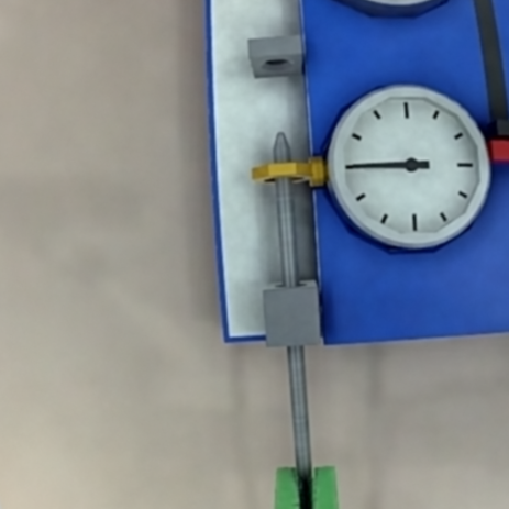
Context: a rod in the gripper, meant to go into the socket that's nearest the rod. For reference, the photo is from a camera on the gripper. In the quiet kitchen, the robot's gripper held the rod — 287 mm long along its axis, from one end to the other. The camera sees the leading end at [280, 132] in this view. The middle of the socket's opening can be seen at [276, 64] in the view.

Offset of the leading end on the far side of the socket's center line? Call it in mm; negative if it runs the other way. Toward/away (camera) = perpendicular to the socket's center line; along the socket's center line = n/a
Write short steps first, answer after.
Leading end at [280, 132], socket at [276, 64]
Gap along the axis ≈ 21.4 mm
Pushed straight in, it lands at [276, 61]
Its miss has a component of 2.9 px closer to the camera
Scale that way ≈ 1.12 px/mm
Offset = 2.9 / 1.12 = 2.6 mm
=> -2.6

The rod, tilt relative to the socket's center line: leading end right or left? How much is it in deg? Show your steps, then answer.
Leading end at [280, 132]
50 mm back along its center line: [292, 308]
If it were straight, that would be at [290, 307]
The difference has a component of 1.9 px right
At about 3.52 px/mm, that's 1.9 / 3.52 = 0.5 mm
Its tail end leans asin(0.5 / 50) = 1° that way, so its leading end points left
=> 1° left

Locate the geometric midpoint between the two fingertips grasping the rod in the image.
[305, 493]

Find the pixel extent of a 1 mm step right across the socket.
3.4

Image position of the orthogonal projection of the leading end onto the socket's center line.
[280, 133]
